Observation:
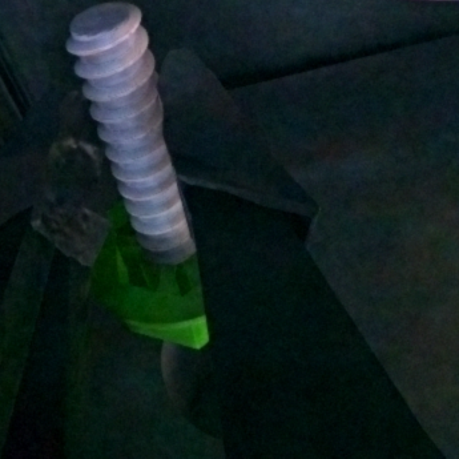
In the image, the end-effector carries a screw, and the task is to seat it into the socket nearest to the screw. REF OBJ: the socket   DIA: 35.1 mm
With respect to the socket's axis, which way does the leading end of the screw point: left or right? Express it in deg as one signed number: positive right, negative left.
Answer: 0.9
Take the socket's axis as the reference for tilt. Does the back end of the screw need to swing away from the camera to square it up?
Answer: No
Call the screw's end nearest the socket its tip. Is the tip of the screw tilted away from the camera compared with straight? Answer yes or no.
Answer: no
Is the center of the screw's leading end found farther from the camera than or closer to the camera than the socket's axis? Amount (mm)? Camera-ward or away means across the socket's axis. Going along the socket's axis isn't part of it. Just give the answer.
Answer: Farther, 2.1 mm
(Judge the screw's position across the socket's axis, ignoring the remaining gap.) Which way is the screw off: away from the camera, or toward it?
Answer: away
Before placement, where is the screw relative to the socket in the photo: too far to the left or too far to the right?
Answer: It's too far to the left.
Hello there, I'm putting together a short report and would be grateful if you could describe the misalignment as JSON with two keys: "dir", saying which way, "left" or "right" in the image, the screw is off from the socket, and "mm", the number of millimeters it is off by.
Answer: {"dir": "left", "mm": 7.0}
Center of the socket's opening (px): [241, 354]
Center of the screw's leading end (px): [187, 287]
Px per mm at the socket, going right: 4.7
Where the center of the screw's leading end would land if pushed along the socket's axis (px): [207, 353]
